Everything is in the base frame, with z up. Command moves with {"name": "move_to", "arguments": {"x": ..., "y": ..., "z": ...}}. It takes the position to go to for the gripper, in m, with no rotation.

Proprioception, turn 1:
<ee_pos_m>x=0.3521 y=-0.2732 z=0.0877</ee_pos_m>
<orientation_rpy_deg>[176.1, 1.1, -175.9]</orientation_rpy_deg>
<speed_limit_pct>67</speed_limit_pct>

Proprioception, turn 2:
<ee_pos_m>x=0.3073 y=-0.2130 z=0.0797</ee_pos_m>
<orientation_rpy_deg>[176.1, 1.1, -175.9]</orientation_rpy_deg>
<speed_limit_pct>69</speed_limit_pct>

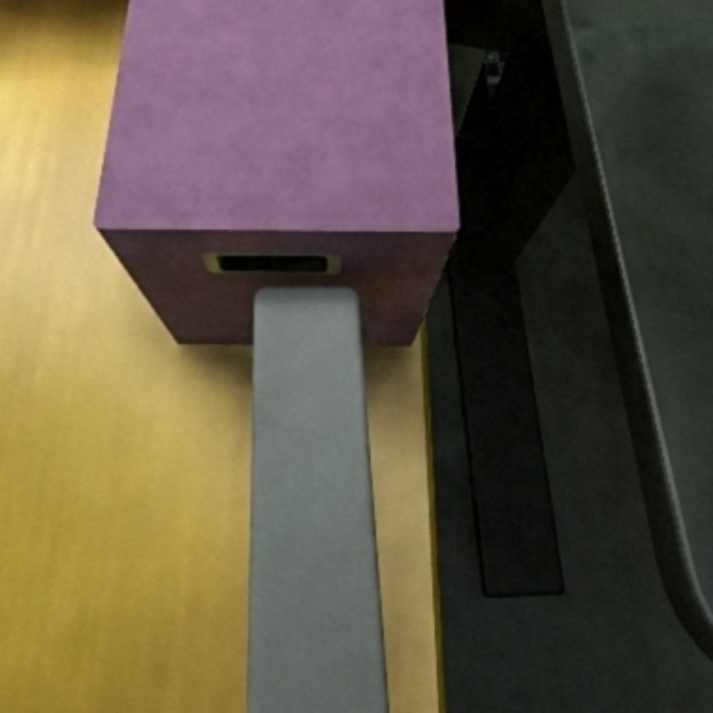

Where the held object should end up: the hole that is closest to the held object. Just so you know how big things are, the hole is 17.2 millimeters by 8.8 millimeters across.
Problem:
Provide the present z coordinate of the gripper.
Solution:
0.0797
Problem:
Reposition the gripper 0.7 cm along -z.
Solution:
{"name": "move_to", "arguments": {"x": 0.3073, "y": -0.2130, "z": 0.0727}}
